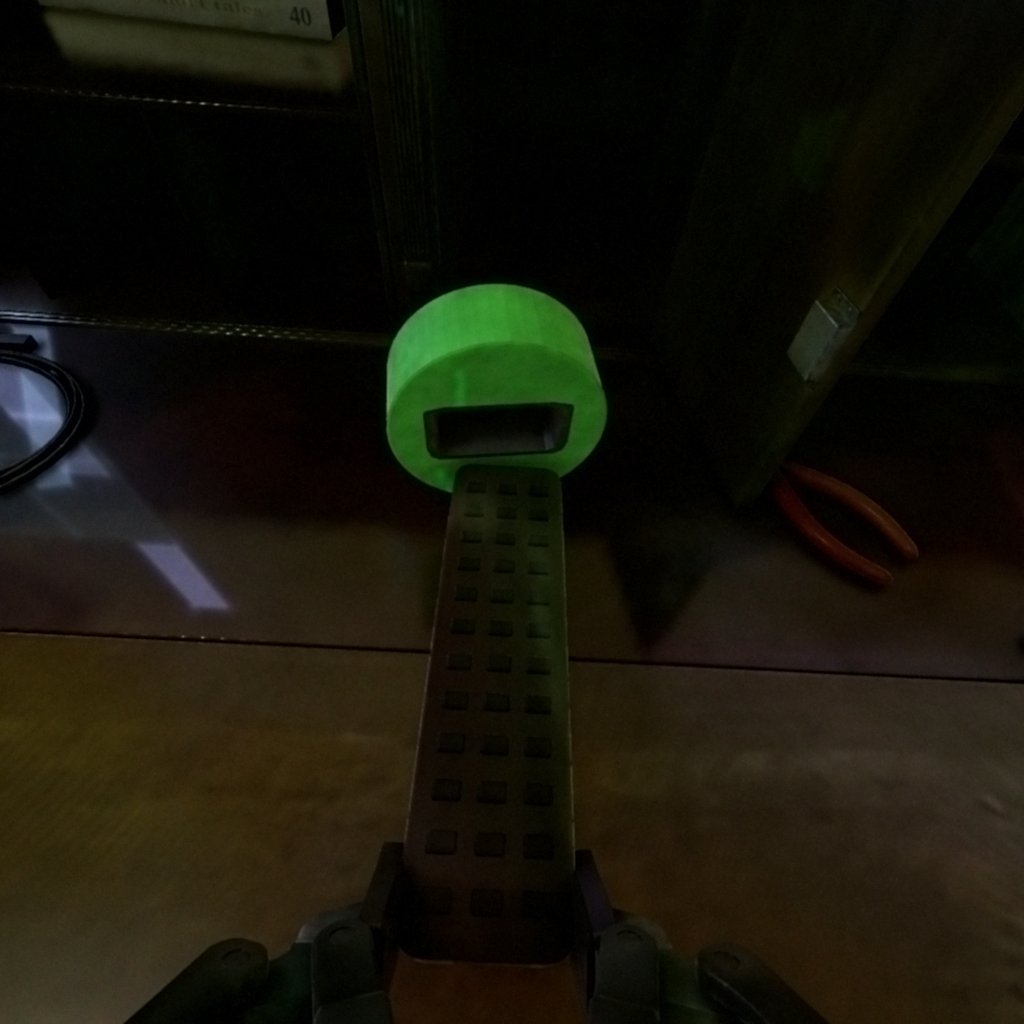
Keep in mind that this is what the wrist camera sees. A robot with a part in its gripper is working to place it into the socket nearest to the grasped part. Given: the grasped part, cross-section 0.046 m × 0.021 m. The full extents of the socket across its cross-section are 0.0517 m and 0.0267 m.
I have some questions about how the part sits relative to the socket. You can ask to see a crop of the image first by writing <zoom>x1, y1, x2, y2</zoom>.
<zoom>180, 320, 800, 940</zoom>
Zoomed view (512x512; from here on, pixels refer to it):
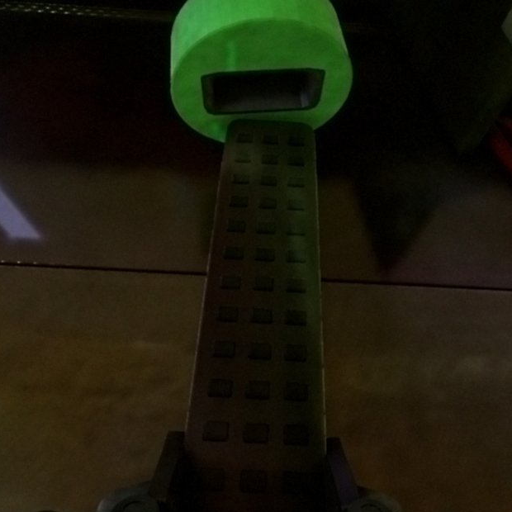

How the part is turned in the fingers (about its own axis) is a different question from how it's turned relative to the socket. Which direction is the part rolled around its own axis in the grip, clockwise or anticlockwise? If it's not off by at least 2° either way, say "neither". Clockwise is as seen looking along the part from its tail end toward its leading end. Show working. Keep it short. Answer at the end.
Across its leading end, its midline runs from (234,129) to (306,133)
Square in the fingers, that would run from (234,129) to (306,133)
So it's rolled about 0°
So: neither

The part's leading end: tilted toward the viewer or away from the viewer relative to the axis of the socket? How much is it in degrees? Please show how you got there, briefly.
Leading end at (270,131)
50 mm back along its center line: (266,207)
If it were straight, that would be at (282,213)
The difference has a component of 5.8 px toward the viewer
At about 1.0 px/mm, that's 5.8 / 1.0 = 5.8 mm
Its tail end leans asin(5.8 / 50) = 7° that way, so its leading end points away from the viewer
So: Away, 7°

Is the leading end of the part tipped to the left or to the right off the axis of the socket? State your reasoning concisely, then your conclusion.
Leading end at (270,131)
50 mm back along its center line: (266,207)
If it were straight, that would be at (282,213)
The difference has a component of 14.4 px to the left
At about 2.1 px/mm, that's 14.4 / 2.1 = 6.9 mm
Its tail end leans asin(6.9 / 50) = 8° that way, so its leading end points to the right
So: Right

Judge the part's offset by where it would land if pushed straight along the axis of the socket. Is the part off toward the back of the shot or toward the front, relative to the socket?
Toward the back

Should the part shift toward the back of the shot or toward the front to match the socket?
Toward the front

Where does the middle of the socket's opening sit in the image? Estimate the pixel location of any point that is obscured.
(263,92)

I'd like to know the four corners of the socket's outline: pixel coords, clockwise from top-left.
(209,75), (317,70), (311,107), (212,112)

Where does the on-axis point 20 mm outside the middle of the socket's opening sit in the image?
(267,123)

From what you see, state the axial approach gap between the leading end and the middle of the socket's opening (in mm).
4.7 mm

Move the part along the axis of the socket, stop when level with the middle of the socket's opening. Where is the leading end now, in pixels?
(269,124)
